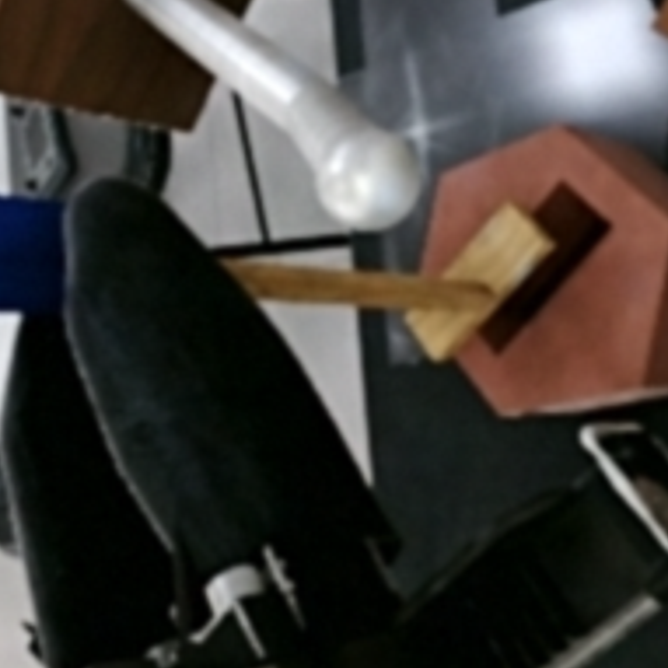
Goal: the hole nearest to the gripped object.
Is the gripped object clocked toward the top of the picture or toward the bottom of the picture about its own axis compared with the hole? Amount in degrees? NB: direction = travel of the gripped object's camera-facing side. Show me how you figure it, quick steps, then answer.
Across its leading end, its midline runs from (430, 339) to (537, 223)
Matched to the hole, that would run from (432, 342) to (534, 220)
So it's rolled about 3° toward the bottom of the picture
So: 3 degrees down

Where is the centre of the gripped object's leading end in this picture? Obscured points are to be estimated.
(481, 283)

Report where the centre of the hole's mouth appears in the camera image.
(529, 268)

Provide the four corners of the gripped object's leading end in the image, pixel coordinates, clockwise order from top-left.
(518, 203), (556, 244), (446, 361), (415, 318)

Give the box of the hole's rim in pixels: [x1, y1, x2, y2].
[455, 178, 613, 357]

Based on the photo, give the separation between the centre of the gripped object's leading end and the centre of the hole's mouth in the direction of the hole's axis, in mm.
19.1

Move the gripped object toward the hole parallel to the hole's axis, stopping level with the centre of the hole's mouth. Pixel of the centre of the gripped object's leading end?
(523, 287)

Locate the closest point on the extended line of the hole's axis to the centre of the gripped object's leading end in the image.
(488, 263)
